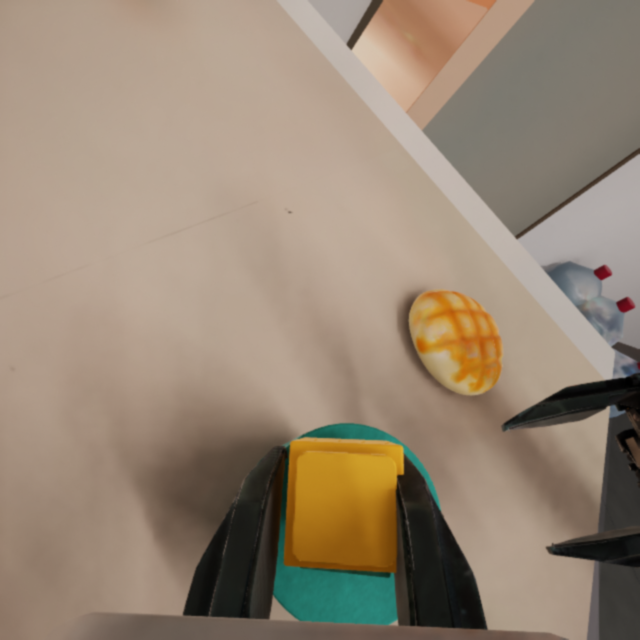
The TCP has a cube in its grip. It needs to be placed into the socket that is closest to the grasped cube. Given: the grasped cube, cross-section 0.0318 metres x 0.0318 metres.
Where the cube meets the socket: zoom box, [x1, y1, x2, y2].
[160, 330, 470, 640]
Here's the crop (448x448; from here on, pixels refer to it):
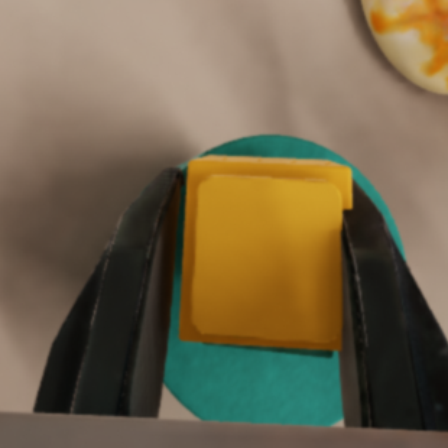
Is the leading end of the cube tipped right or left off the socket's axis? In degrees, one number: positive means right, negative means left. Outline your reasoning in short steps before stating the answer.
Leading end at (266, 223)
30 mm back along its center line: (267, 244)
If it were straight, that would be at (288, 238)
The difference has a component of 21.1 px left
At about 4.92 px/mm, that's 21.1 / 4.92 = 4.3 mm
Its back end leans asin(4.3 / 30) = 8° that way, so its leading end points right
So: 8
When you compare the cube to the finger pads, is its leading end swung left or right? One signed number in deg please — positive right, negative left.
0
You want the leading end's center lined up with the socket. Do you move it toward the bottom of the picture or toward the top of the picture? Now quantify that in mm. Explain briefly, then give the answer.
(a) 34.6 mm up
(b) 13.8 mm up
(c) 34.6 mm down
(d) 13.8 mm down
Leading end at (266, 223), socket at (273, 277)
Gap along the axis ≈ 8.3 mm
Pushed straight in, it lands at (262, 220)
Its miss has a component of 57.4 px toward the top of the picture
Scale that way ≈ 4.17 px/mm
Offset = 57.4 / 4.17 = 13.8 mm
So: d
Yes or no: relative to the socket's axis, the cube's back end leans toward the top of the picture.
No
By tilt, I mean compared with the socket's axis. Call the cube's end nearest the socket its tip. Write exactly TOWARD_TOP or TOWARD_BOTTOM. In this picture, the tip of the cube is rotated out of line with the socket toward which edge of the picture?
TOWARD_TOP
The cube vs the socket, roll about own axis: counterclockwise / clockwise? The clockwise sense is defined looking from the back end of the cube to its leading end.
Counterclockwise
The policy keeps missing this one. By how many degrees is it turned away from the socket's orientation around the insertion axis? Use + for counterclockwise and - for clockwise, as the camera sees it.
5°
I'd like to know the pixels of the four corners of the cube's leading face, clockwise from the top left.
(206, 155), (330, 160), (331, 297), (200, 290)
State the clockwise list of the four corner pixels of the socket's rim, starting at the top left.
(217, 201), (341, 216), (332, 358), (200, 344)
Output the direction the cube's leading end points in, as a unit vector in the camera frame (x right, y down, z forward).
[0.06, 0.25, 0.97]
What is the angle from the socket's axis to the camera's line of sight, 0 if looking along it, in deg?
13°
